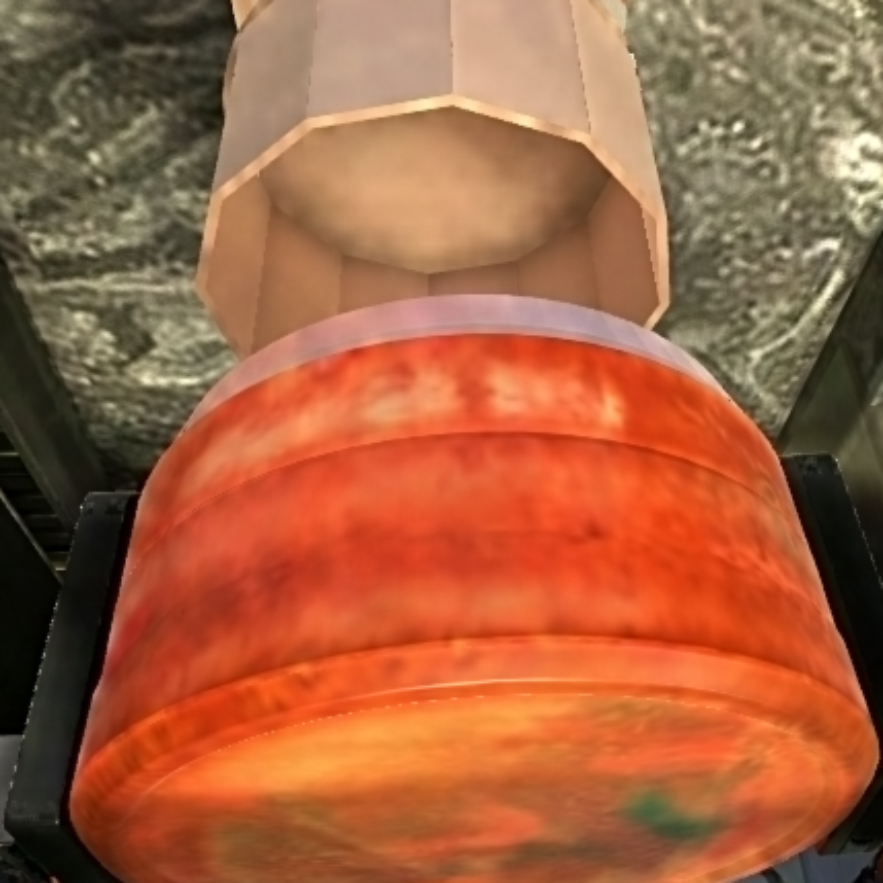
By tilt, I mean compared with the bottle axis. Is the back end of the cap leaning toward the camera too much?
Yes
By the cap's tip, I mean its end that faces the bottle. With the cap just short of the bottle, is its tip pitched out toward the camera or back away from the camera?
Back away from the camera
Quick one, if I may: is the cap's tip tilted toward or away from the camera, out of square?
Away
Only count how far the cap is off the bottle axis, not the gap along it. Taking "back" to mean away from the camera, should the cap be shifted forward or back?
back
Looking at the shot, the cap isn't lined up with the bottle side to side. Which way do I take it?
Left
